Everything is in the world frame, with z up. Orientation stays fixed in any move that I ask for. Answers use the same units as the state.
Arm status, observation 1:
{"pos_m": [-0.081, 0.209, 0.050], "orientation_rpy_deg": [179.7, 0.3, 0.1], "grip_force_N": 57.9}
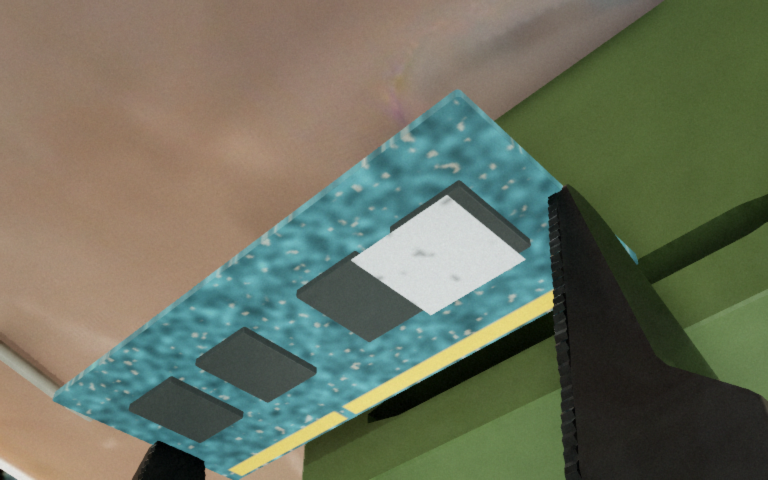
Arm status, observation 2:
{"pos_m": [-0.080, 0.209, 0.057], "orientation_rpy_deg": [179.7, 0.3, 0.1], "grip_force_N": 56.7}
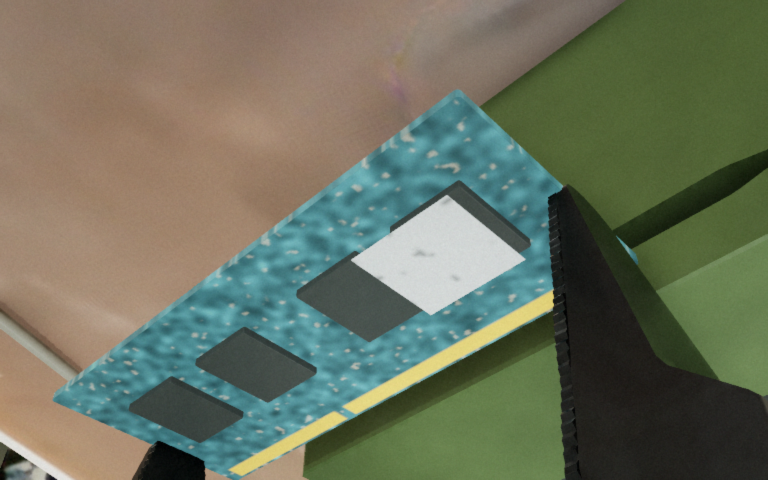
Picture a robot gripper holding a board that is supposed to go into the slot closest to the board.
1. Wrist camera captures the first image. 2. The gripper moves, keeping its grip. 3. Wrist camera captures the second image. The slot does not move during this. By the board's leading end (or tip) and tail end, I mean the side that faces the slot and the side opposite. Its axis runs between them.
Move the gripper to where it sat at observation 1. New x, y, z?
[-0.081, 0.209, 0.050]
